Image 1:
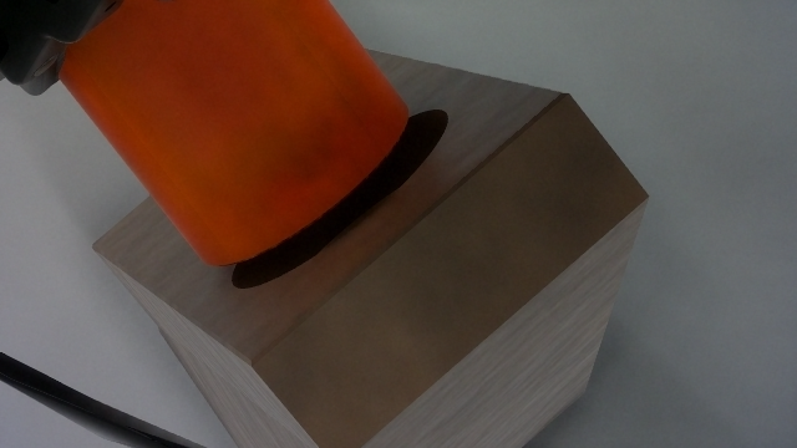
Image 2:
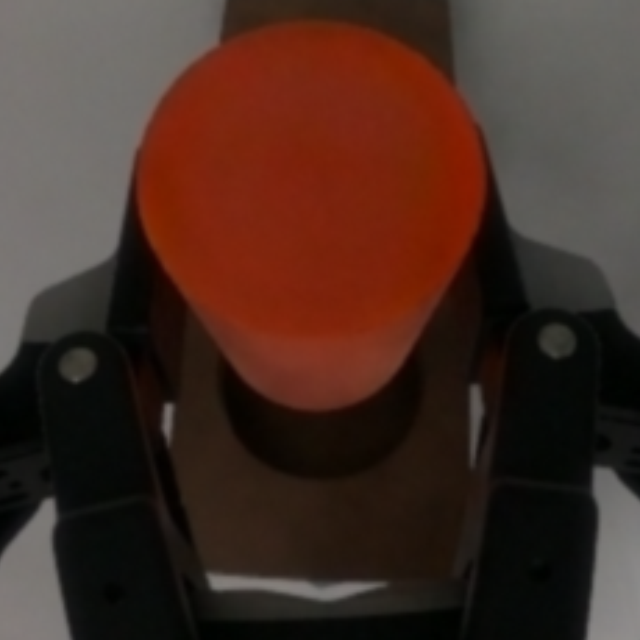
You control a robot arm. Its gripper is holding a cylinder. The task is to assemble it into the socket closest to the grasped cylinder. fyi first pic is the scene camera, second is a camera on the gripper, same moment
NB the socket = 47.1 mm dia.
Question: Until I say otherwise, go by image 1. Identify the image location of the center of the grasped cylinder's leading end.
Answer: [305, 183]
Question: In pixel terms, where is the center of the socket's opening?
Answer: [339, 197]
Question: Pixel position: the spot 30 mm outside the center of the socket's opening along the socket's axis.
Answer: [230, 64]
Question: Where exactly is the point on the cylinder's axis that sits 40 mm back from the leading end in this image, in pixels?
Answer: [170, 7]
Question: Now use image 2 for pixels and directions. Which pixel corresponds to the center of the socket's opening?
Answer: [320, 376]
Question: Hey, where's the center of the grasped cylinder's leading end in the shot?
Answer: [316, 312]
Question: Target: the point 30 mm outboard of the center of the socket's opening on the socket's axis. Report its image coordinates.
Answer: [316, 341]
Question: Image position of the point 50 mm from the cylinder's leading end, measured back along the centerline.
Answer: [313, 241]
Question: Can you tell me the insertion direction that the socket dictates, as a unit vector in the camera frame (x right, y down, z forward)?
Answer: [0.01, 0.51, 0.86]
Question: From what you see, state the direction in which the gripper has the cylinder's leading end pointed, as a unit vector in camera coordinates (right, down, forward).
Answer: [-0.01, 0.45, 0.89]
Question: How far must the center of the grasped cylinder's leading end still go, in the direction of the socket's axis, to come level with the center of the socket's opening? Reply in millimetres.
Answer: 2.6 mm
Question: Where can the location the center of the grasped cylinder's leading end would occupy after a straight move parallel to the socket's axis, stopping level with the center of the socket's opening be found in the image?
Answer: [317, 315]
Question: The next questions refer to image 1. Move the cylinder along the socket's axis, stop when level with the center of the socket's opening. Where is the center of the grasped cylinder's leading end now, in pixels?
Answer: [314, 194]
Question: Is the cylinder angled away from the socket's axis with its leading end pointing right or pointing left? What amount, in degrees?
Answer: left, 2 degrees
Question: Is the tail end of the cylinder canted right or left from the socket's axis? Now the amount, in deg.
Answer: right, 2 degrees
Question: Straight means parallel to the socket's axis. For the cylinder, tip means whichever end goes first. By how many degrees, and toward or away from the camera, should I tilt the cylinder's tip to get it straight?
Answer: 4 degrees, toward the camera.
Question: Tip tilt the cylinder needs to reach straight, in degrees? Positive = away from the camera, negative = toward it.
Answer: -4°
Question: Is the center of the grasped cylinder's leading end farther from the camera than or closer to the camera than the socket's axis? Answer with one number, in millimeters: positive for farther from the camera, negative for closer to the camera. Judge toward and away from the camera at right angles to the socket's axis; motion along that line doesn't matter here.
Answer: 14.2
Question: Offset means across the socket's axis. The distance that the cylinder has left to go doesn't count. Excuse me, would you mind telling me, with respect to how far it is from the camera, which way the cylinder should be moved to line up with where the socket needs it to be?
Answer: Nearer the camera
